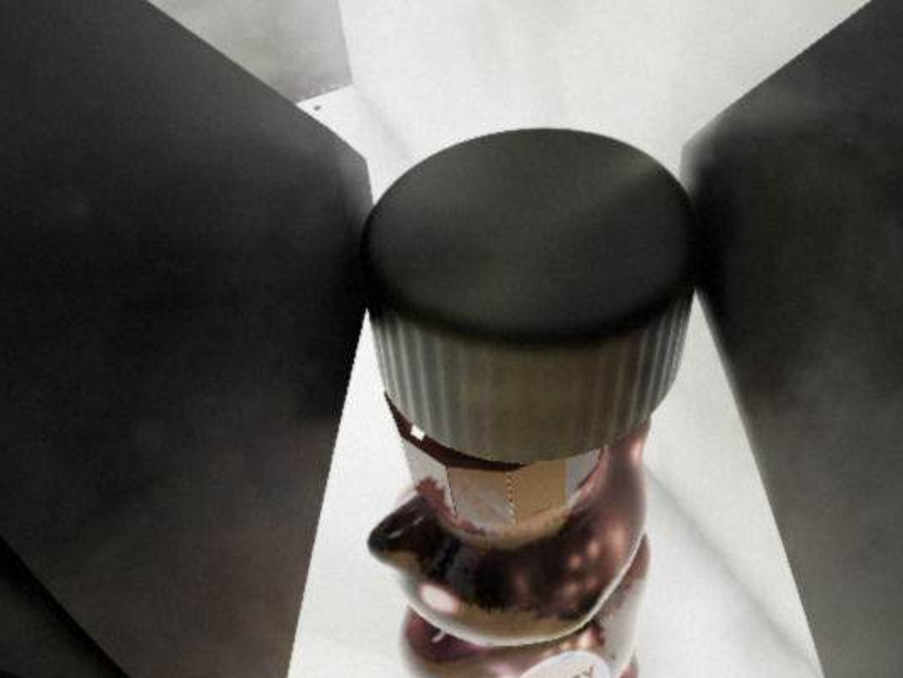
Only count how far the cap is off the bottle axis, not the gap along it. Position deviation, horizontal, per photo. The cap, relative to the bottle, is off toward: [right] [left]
Right
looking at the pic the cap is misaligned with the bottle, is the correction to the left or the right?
to the left
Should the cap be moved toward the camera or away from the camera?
away from the camera
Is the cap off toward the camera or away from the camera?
toward the camera
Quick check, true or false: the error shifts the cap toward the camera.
True
